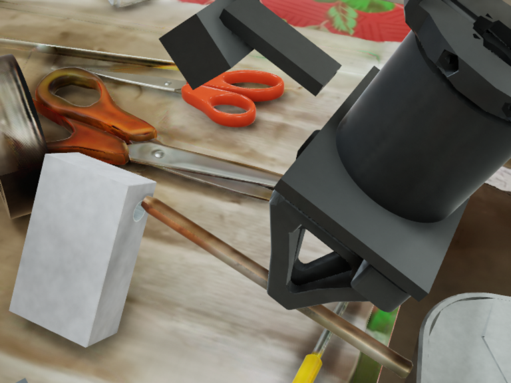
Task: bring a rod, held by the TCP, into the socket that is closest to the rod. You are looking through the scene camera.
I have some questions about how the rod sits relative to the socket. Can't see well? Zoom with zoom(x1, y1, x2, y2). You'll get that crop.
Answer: zoom(110, 160, 210, 260)
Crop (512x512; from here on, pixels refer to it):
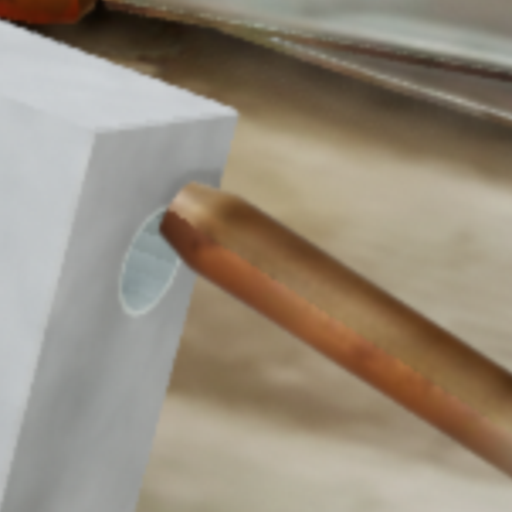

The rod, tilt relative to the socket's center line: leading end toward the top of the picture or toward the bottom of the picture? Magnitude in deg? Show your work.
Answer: Leading end at x=177, y=208
30 mm back along its center line: x=426, y=370
If it were straight, that would be at x=436, y=309
The difference has a component of 60.2 px toward the bottom of the picture
At about 10.3 px/mm, that's 60.2 / 10.3 = 5.8 mm
Its rear end leans asin(5.8 / 30) = 11° that way, so its leading end points toward the top of the picture
So: 11° up

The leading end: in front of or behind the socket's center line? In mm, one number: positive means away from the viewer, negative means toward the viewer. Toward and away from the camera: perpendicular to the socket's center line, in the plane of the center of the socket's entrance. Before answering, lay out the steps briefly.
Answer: Leading end at x=177, y=208, socket at x=152, y=261
Gap along the axis ≈ 3.0 mm
Pushed straight in, it lands at x=151, y=198
Its miss has a component of 23.9 px toward the viewer
Scale that way ≈ 4.56 px/mm
Offset = 23.9 / 4.56 = 5.2 mm
So: -5.2

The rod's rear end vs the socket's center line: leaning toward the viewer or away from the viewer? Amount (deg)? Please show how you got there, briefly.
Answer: If it were straight, the rod would be seen about 63° from end-on
It's seen about 76° from end-on
Its rear end leans 76 - 63 = 13° away from the viewer, so its leading end points toward the viewer
So: 13° away

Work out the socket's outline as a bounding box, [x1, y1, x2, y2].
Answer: [122, 210, 182, 311]
